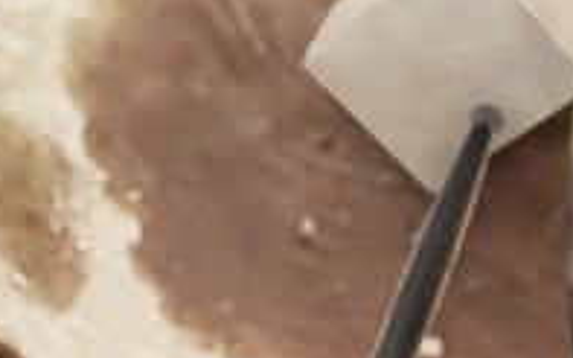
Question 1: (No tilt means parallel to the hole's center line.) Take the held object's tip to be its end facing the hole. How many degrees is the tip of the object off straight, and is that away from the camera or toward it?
2°, away from the camera
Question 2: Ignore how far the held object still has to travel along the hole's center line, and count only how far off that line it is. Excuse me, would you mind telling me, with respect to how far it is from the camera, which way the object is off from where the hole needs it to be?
Too far from the camera
